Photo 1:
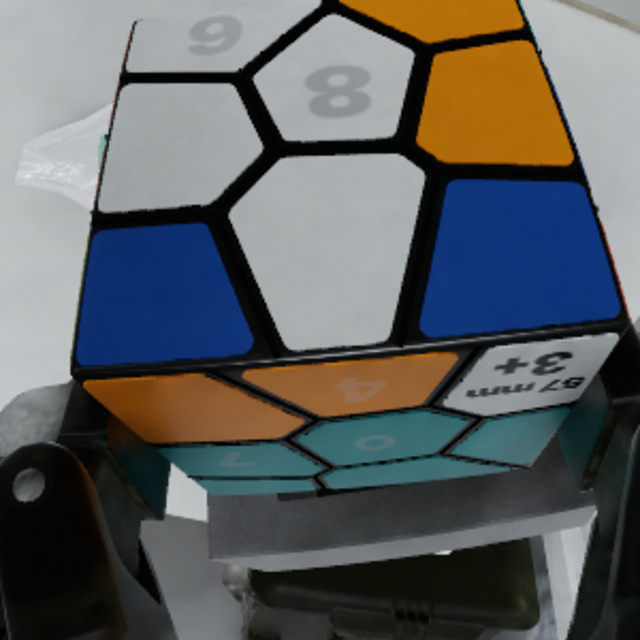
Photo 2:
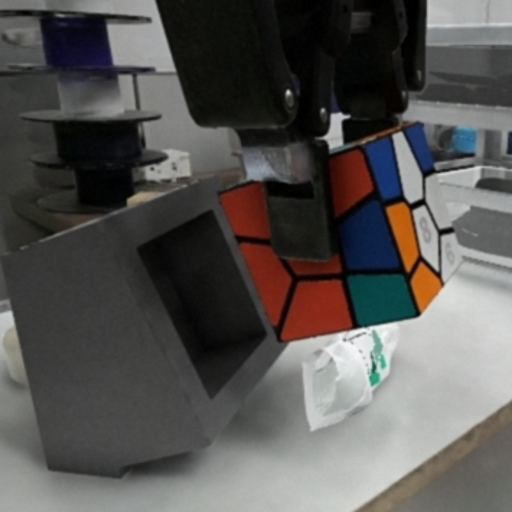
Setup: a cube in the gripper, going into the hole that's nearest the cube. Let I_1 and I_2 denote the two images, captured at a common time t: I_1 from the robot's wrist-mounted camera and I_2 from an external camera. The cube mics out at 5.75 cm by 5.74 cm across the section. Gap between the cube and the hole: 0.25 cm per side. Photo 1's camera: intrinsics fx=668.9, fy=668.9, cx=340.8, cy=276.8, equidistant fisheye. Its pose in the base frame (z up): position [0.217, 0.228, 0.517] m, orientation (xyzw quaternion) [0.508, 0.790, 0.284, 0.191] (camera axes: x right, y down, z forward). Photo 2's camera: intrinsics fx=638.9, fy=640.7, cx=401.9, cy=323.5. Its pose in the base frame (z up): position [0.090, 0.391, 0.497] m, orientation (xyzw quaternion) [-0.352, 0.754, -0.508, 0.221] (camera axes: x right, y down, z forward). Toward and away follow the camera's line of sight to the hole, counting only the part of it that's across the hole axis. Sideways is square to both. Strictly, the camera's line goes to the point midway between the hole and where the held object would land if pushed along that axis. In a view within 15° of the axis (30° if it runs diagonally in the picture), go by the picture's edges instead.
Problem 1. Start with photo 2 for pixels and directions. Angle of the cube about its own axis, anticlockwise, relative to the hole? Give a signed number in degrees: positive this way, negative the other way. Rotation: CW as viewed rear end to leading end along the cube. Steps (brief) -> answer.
Across its leading end, its midline runs from (258, 175) to (313, 314)
Matched to the hole, that would run from (257, 175) to (313, 314)
So it's rolled about 1° clockwise
So: -1
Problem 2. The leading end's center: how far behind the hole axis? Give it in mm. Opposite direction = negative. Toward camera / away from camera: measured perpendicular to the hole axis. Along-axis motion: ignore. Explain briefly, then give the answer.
Photo 2: leading end at (286, 247), hole at (211, 298)
Photo 1: leading end at (358, 338), hole at (389, 361)
Let g be the gap along the axis, d the offset away from photo 2's camera, and s the offset downward in photo 2
s ≈ -10.3 mm
In photo 2 it looks 32.6 mm out along the axis: 0.86 g + 0.51 d + 0.01 s = 32.6
In photo 1 it looks -3.1 mm across the axis (right is positive): -0.86 d + 0.5 s = -3.1
Solving: g = 39.4 mm, d = -2.4 mm
So: -2.4
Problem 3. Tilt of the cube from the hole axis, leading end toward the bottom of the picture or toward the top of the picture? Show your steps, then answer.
Leading end at (286, 247)
50 mm back along its center line: (402, 216)
If it were straight, that would be at (407, 209)
The difference has a component of 5.5 px toward the bottom of the picture
At about 2.82 px/mm, that's 5.5 / 2.82 = 2.0 mm
Its rear end leans asin(2.0 / 50) = 2° that way, so its leading end points toward the top of the picture
So: Up
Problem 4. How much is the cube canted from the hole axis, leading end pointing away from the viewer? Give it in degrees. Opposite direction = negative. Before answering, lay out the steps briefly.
If it were straight, the cube would be seen about 67° from end-on
It's seen about 57° from end-on
Its rear end leans 67 - 57 = 10° toward the viewer, so its leading end points away from the viewer
So: 10
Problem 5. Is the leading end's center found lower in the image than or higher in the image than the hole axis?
Higher
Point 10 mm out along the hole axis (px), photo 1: (381, 346)
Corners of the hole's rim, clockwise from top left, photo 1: (266, 278), (489, 231), (539, 460), (277, 502)
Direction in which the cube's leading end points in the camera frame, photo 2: [-0.89, 0.17, 0.42]
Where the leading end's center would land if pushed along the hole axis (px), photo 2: (200, 274)
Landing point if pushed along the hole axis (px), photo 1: (396, 401)
